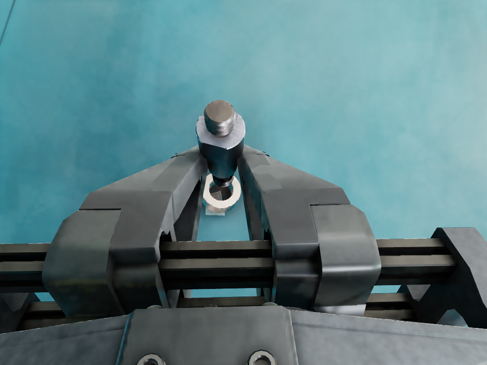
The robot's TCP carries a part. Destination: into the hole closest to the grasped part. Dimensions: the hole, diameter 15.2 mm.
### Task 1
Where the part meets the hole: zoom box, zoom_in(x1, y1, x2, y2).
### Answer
zoom_in(150, 120, 260, 230)
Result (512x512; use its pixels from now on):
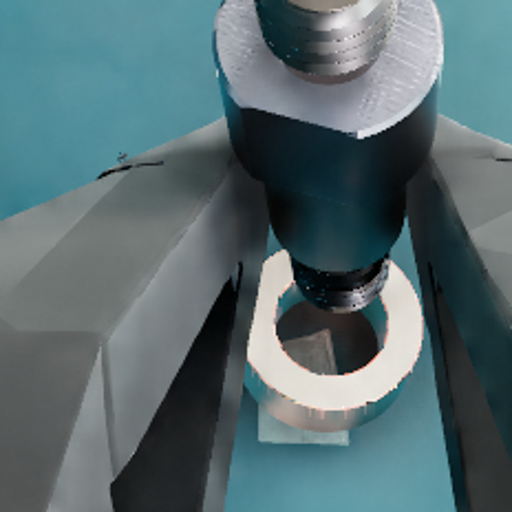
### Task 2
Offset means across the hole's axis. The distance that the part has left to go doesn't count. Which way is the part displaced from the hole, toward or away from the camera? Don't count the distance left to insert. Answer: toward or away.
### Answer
toward
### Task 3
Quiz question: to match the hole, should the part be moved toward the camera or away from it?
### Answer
Away from it
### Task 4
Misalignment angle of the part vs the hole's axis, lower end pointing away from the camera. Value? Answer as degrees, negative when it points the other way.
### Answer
4
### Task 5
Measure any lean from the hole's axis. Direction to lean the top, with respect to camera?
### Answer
Away from the camera.
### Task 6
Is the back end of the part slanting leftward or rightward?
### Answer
It slants leftward.
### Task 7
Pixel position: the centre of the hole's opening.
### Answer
x=331, y=321
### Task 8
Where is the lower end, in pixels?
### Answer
x=341, y=273
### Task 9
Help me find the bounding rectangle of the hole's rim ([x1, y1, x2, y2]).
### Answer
[274, 269, 387, 375]
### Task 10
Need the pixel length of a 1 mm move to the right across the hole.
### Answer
7.4
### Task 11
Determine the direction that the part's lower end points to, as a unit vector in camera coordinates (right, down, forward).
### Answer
[-0.04, 0.35, 0.93]
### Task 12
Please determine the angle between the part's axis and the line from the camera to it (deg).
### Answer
22°
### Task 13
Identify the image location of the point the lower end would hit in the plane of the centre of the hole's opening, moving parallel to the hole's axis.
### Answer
x=326, y=334
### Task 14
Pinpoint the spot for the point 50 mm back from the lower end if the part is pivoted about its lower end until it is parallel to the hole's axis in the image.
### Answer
x=398, y=50
